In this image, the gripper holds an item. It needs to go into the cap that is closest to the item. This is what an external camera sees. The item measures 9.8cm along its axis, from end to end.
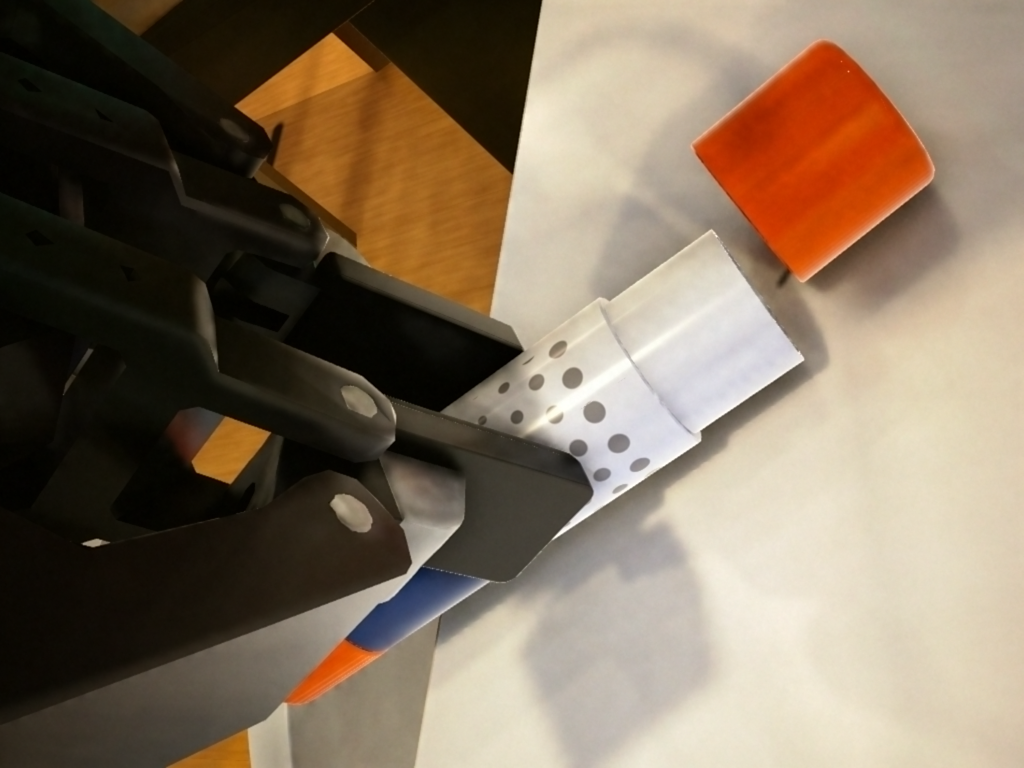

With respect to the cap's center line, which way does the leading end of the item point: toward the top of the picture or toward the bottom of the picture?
Down
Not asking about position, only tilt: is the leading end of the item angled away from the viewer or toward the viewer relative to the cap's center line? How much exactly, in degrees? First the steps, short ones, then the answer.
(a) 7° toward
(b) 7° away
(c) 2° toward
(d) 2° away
Leading end at (757, 294)
30 mm back along its center line: (593, 408)
If it were straight, that would be at (601, 416)
The difference has a component of 1.6 px toward the viewer
At about 1.49 px/mm, that's 1.6 / 1.49 = 1.1 mm
Its rear end leans asin(1.1 / 30) = 2° that way, so its leading end points away from the viewer
Answer: d
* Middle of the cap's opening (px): (745, 214)
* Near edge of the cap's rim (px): (742, 213)
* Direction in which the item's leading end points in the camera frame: [0.79, -0.56, -0.24]
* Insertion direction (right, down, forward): [0.75, -0.61, -0.27]
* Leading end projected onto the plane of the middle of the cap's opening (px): (789, 269)
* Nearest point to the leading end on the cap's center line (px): (715, 238)
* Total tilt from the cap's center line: 4°
